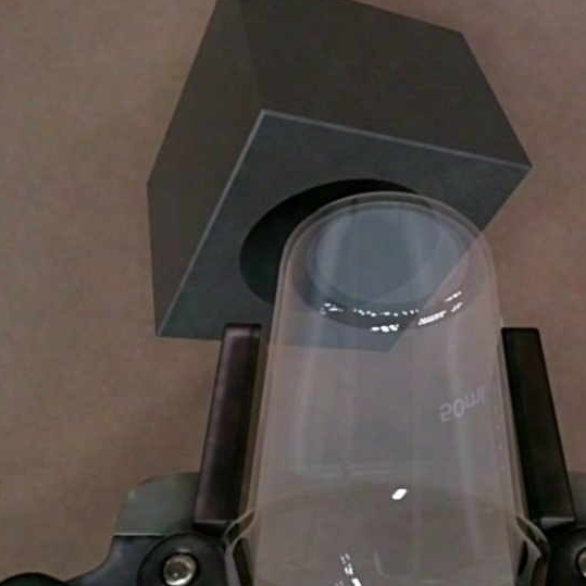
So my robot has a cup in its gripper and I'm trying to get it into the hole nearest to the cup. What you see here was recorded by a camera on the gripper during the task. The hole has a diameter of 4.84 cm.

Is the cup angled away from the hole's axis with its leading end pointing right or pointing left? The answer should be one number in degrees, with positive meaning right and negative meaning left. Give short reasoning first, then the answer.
Leading end at (387, 257)
50 mm back along its center line: (384, 489)
If it were straight, that would be at (460, 487)
The difference has a component of 73.3 px left
At about 6.05 px/mm, that's 73.3 / 6.05 = 12.1 mm
Its rear end leans asin(12.1 / 50) = 14° that way, so its leading end points right
So: +14
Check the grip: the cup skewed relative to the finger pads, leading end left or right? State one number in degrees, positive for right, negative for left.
+1
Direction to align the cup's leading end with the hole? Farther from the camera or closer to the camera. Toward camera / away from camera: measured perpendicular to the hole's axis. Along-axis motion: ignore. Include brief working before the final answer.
Leading end at (387, 257), hole at (341, 251)
Gap along the axis ≈ 18.0 mm
Pushed straight in, it lands at (367, 195)
Its miss has a component of 45.7 px closer to the camera
Scale that way ≈ 2.76 px/mm
Offset = 45.7 / 2.76 = 16.6 mm
So: Farther
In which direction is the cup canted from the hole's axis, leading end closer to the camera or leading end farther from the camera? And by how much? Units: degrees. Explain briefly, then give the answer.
If it were straight, the cup would be seen about 53° from end-on
It's seen about 49° from end-on
Its rear end leans 53 - 49 = 4° closer to the camera, so its leading end points farther from the camera
So: Farther, 4°
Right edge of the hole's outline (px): (438, 222)
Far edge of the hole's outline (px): (359, 305)
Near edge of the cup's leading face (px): (371, 187)
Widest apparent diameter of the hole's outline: 204 px
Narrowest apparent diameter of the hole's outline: 126 px
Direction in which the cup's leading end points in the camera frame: [0.02, -0.70, 0.72]
